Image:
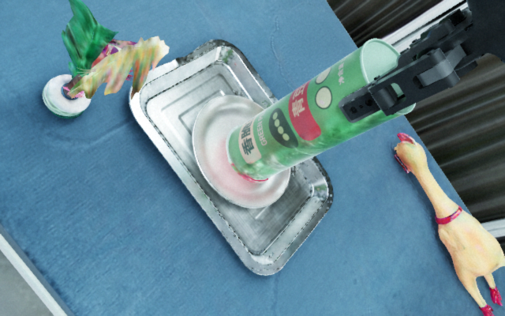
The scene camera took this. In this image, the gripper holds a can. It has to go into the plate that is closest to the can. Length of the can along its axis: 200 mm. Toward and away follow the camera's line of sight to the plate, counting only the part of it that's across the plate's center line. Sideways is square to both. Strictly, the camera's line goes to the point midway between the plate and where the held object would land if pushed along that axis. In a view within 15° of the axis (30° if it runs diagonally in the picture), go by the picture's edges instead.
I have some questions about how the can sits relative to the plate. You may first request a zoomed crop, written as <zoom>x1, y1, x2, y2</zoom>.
<zoom>120, 50, 340, 270</zoom>
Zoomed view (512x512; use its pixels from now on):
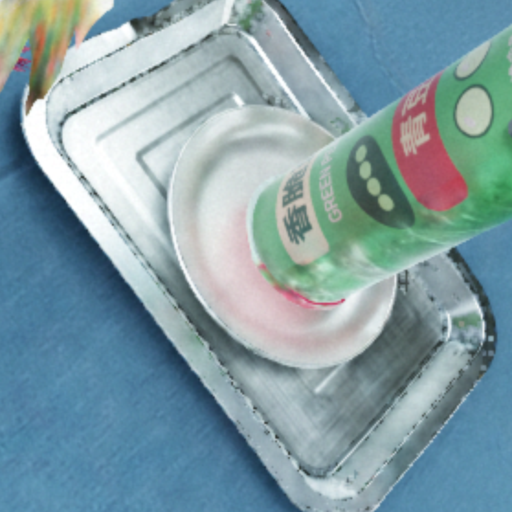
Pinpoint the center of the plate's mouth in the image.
(291, 231)
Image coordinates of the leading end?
(304, 241)
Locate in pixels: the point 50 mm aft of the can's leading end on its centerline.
(367, 206)
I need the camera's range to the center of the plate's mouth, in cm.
54.6 cm
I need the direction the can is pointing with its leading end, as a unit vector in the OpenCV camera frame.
[-0.59, 0.32, 0.74]
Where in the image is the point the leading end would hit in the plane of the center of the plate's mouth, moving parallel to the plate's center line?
(300, 244)
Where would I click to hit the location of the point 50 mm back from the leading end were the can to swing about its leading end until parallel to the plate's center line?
(367, 205)
